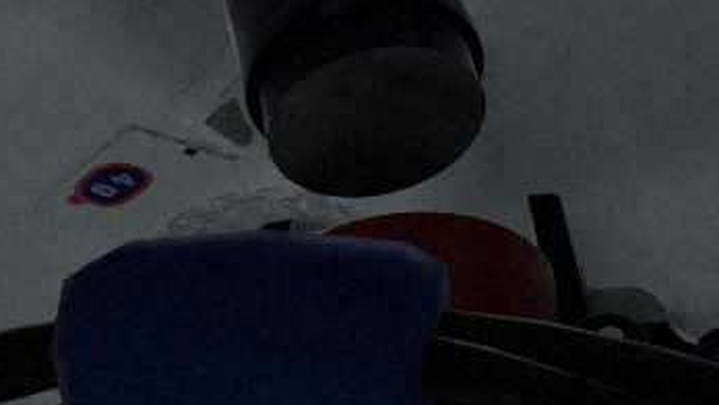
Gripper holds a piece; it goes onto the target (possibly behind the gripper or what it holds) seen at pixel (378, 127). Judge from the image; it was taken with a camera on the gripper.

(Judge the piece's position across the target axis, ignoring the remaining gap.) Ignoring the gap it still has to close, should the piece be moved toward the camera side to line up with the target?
Yes

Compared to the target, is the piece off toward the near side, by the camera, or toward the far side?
Toward the far side, 13 mm.

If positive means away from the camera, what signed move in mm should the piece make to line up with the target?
-13 mm

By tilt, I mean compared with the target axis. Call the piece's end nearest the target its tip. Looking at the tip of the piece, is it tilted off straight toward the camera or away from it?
Away

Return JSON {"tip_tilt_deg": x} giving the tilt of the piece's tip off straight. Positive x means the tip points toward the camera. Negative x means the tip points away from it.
{"tip_tilt_deg": -2}

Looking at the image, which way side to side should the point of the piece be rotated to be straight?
Left

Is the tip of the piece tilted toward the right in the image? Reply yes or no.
yes

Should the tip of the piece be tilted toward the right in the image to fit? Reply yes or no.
no
